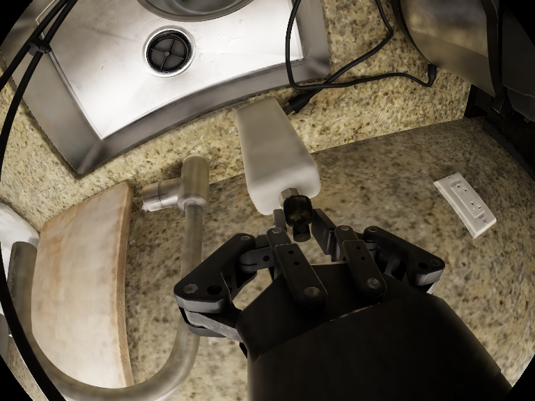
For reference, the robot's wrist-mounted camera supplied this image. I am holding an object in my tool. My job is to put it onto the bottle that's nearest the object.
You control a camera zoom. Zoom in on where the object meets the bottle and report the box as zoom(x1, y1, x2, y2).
zoom(230, 170, 330, 270)
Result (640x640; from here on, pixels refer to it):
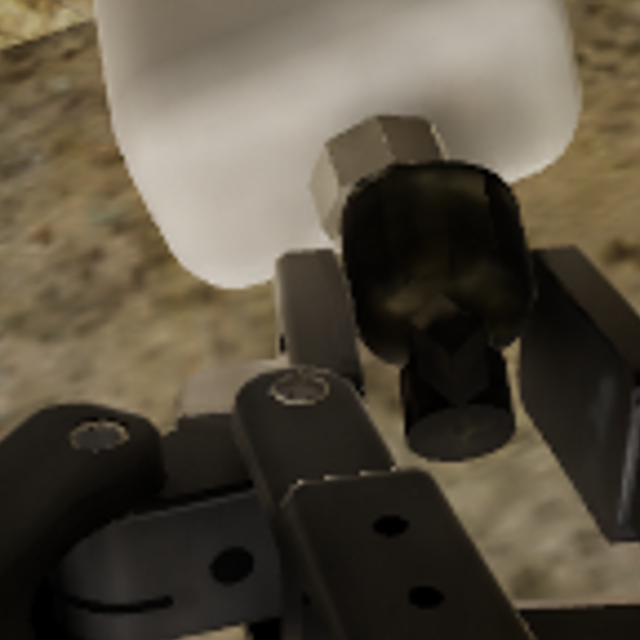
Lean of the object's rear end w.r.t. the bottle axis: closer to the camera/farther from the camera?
farther
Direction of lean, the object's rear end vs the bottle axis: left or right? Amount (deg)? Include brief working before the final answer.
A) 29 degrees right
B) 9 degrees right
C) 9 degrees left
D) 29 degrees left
Leading end at [429, 221]
30 mm back along its center line: [461, 434]
If it were straight, that would be at [499, 414]
The difference has a component of 42.4 px left
At about 8.71 px/mm, that's 42.4 / 8.71 = 4.9 mm
Its rear end leans asin(4.9 / 30) = 9° that way, so its leading end points right
Final answer: C
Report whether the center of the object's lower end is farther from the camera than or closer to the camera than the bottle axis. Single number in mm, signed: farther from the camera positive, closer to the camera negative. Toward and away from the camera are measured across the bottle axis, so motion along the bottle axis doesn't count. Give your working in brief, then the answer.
Leading end at [429, 221], bottle at [395, 213]
Gap along the axis ≈ 6.2 mm
Pushed straight on, it lands at [416, 185]
Its miss has a component of 19.0 px closer to the camera
Scale that way ≈ 4.88 px/mm
Offset = 19.0 / 4.88 = 3.9 mm
Final answer: -3.9
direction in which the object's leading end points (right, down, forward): [-0.05, -0.81, 0.58]
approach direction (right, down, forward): [-0.18, -0.72, 0.67]
